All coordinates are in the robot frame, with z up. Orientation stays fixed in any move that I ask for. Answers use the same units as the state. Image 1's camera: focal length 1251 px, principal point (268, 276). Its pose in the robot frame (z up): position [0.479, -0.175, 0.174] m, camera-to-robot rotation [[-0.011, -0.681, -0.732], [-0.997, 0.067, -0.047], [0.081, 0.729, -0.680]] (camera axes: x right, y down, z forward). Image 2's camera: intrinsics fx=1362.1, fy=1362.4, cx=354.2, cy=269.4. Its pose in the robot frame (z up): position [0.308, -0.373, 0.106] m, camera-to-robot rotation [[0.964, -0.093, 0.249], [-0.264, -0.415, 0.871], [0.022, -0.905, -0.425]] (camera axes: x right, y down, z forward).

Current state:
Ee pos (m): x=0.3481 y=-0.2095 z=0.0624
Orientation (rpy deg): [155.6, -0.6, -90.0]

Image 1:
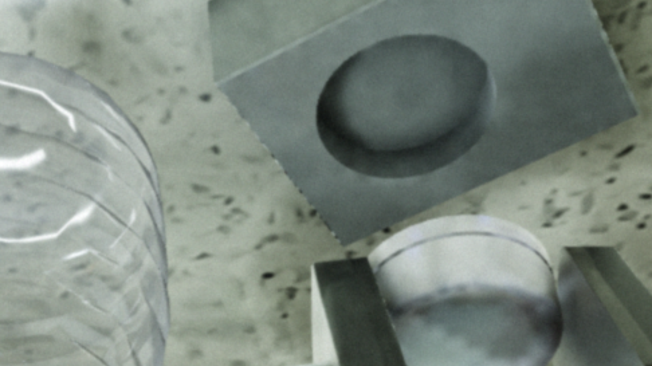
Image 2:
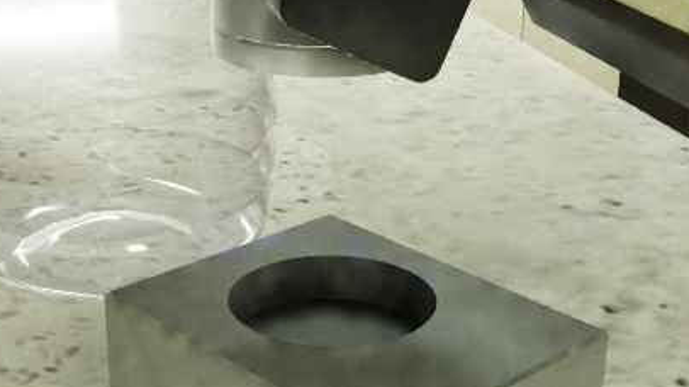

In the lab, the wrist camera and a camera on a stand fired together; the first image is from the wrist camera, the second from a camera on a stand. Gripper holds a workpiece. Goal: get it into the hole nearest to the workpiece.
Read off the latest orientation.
[155.6, -0.6, -90.0]
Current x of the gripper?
0.3481
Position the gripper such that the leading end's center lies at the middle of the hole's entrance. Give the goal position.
x=0.3501 y=-0.2088 z=0.0266
